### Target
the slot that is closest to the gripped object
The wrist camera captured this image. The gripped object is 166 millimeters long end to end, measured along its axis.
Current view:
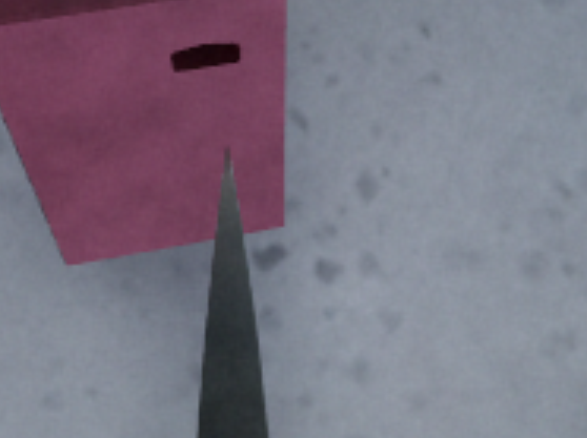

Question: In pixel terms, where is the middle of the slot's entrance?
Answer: [205, 55]
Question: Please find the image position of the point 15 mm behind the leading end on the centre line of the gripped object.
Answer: [230, 325]
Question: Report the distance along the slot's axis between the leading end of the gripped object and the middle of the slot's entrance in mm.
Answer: 5.3 mm
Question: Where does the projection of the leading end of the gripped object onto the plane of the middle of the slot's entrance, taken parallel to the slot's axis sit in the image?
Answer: [214, 100]
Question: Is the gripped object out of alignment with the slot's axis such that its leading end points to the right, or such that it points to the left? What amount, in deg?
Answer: 12.1° right
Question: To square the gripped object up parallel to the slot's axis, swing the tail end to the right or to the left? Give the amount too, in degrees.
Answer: 12.1° right
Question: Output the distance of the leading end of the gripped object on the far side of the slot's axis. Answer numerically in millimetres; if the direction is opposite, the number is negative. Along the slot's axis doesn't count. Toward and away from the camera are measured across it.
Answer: 4.0
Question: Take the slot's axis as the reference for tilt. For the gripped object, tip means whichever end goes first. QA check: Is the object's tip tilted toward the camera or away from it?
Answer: The tip is tilted 6.9° toward the camera.
